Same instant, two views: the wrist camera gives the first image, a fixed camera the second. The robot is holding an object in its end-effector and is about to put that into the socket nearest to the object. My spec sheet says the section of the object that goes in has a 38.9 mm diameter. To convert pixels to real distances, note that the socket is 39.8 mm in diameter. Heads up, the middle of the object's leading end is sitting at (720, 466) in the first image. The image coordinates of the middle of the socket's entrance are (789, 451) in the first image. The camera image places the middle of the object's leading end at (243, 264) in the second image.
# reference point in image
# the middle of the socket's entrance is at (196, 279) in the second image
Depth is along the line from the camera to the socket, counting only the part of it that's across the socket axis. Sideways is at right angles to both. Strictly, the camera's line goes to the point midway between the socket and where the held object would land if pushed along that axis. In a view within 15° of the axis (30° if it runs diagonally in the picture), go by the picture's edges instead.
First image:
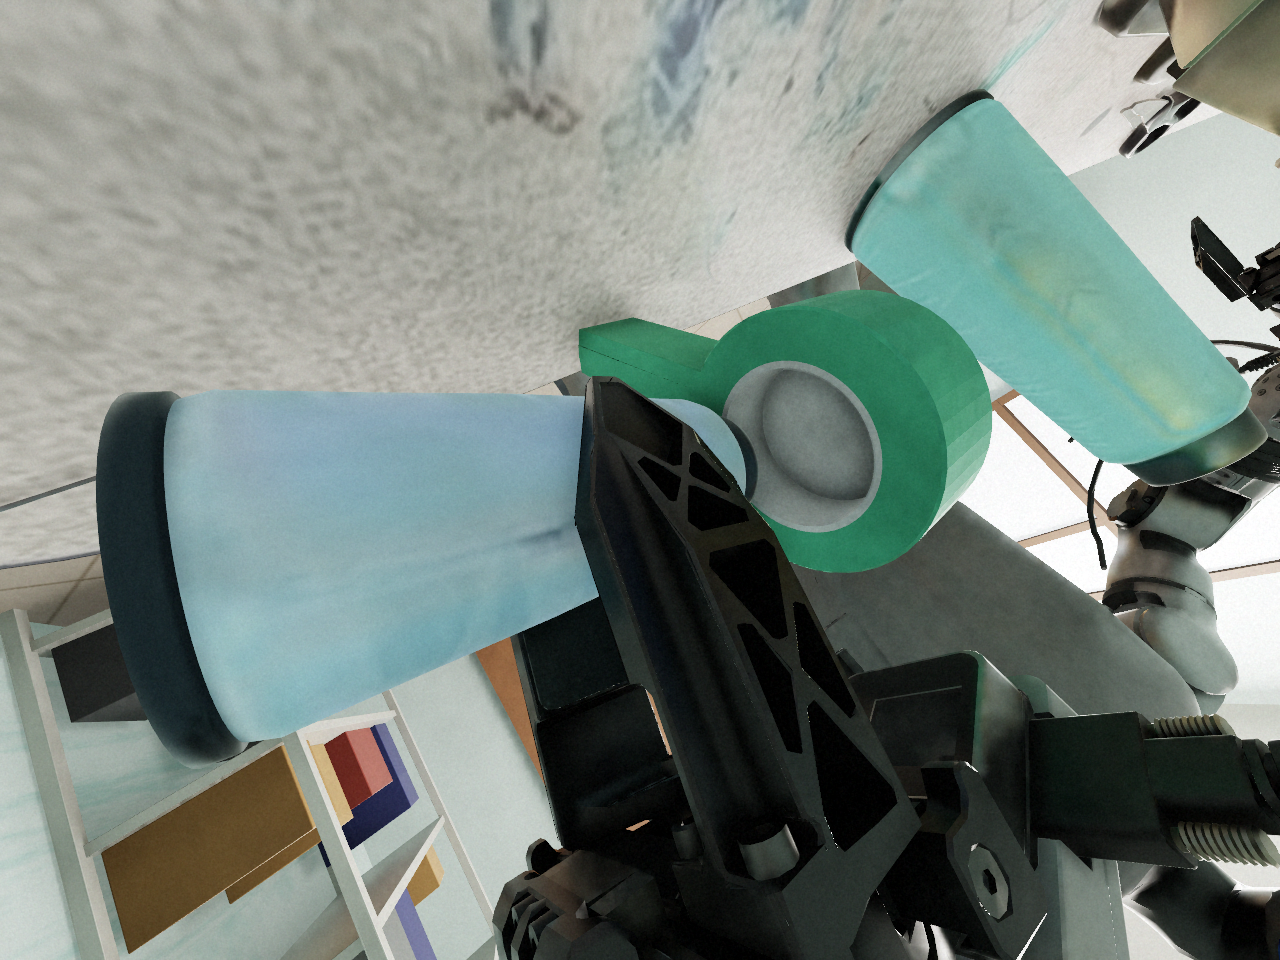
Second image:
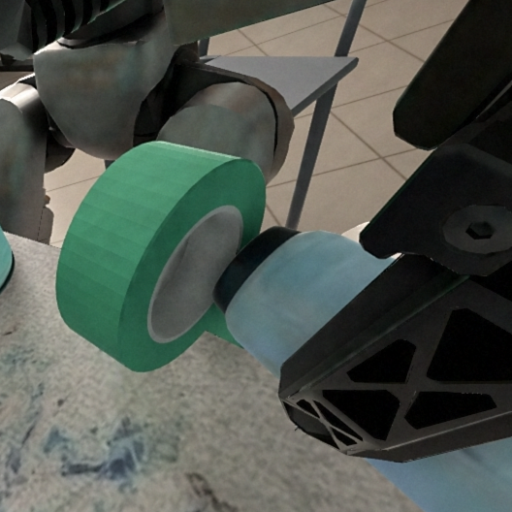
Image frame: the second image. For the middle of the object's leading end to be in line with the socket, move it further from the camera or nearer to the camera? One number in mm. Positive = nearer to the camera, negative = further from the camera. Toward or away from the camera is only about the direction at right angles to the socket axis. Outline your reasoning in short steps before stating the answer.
The second image: leading end at (243, 264), socket at (196, 279)
The first image: leading end at (720, 466), socket at (789, 451)
Let g be the gap along the axis, d the offset away from the second image's camera, and s the offset downward in the second image
s ≈ -9.2 mm
In the second image it looks 10.1 mm out along the axis: 0.92 g + 0.39 d + 0.02 s = 10.1
In the first image it looks -5.7 mm across the axis (down is positive): -0.65 d - 0.76 s = -5.7
Solving: g = 2.9 mm, d = 19.5 mm
=> 19.5
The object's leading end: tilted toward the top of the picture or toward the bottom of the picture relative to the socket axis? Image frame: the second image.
Up
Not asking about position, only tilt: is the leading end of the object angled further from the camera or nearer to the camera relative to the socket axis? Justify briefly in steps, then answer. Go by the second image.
If it were straight, the object would be seen about 71° from end-on
It's seen about 75° from end-on
Its back end leans 75 - 71 = 4° further from the camera, so its leading end points nearer to the camera
=> Nearer
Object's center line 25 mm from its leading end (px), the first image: (648, 481)
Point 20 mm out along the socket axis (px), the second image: (263, 309)
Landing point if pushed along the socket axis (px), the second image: (235, 261)
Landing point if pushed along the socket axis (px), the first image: (726, 463)
